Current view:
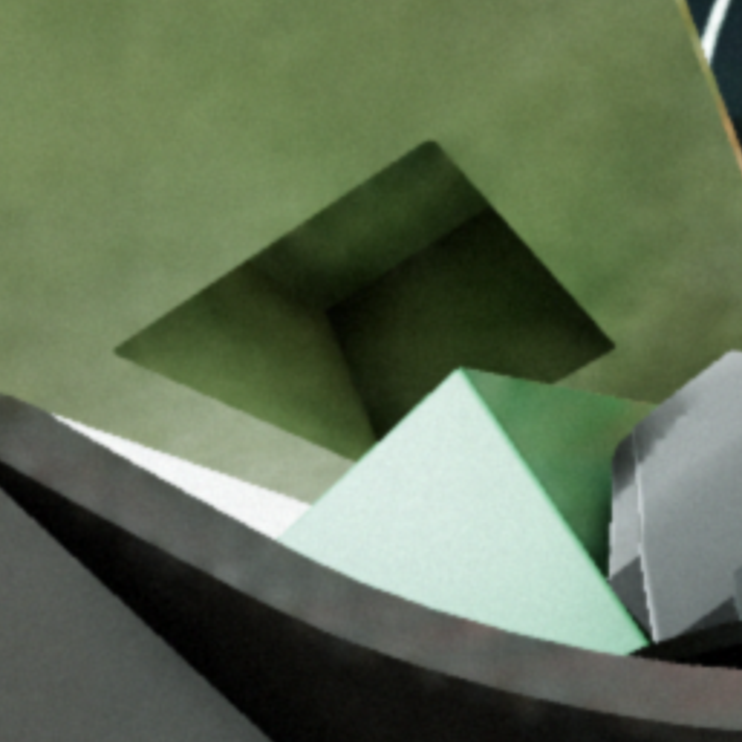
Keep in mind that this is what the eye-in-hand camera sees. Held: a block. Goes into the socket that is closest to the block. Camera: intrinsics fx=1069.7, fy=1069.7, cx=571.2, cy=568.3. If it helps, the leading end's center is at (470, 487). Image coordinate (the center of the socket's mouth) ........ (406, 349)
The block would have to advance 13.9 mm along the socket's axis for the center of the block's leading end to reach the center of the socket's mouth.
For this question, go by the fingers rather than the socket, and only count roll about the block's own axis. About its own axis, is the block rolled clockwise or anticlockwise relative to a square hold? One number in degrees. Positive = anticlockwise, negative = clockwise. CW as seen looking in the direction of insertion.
+7
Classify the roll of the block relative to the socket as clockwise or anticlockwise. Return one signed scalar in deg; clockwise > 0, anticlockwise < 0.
-10
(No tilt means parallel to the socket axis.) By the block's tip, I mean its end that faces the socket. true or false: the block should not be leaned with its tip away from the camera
false
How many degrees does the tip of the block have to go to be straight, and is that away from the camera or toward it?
5°, away from the camera
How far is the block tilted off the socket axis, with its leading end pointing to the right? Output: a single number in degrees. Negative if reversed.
-10
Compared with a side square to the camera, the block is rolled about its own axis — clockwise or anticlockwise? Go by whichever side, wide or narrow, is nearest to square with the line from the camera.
anticlockwise
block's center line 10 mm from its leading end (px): (536, 586)
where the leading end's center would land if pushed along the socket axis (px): (412, 348)
